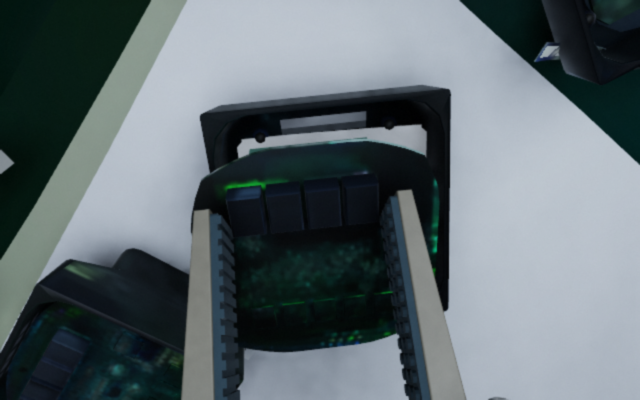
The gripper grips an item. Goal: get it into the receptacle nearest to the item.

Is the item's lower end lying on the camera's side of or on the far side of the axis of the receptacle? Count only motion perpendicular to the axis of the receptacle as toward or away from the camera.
Far side

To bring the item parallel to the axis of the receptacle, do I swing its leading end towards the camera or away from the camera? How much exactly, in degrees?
Away, 8 degrees

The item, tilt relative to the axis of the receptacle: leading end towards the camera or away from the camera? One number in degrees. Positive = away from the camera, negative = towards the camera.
-8
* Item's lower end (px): (317, 243)
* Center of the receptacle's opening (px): (336, 222)
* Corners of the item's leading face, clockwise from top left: (249, 148), (366, 136), (371, 317), (278, 328)
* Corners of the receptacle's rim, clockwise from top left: (205, 119), (446, 94), (444, 308), (243, 330)
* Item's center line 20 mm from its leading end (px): (322, 277)
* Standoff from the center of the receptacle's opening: 7.1 mm
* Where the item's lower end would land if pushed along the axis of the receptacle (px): (316, 234)
